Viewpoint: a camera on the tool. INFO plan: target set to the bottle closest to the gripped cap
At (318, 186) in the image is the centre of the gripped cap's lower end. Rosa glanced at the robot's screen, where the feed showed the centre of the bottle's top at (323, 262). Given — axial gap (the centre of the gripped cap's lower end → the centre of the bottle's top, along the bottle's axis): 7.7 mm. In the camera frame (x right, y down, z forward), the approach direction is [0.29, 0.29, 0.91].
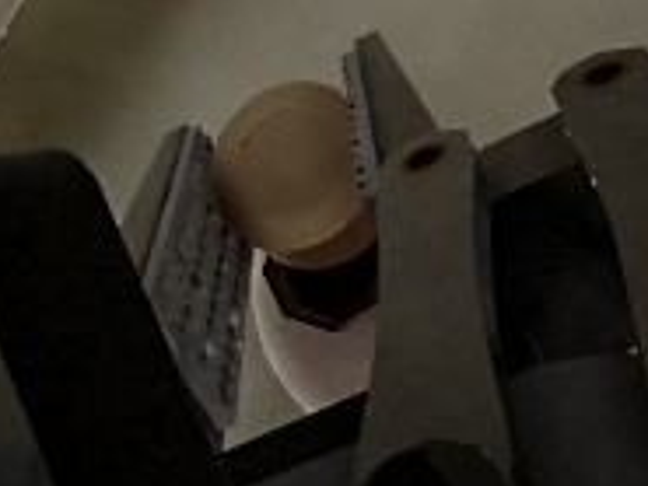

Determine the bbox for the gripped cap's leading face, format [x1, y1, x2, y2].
[243, 110, 399, 270]

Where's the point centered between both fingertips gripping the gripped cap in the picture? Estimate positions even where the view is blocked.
(299, 142)

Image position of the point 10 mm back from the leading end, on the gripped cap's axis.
(299, 169)

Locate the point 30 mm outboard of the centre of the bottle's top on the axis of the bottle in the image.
(265, 248)

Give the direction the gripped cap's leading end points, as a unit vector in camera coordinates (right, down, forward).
[0.33, 0.41, 0.85]

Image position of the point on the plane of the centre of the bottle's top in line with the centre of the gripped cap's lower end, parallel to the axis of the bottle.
(331, 192)

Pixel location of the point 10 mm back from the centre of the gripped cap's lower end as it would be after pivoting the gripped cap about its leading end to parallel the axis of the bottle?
(301, 177)

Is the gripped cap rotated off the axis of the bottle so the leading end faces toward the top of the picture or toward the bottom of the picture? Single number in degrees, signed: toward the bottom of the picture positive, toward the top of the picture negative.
6

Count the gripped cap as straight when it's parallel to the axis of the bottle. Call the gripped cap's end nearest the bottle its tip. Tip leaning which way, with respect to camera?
Toward the camera.

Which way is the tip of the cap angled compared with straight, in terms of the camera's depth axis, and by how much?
Toward the camera, 5°

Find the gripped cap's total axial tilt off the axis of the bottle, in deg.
8°
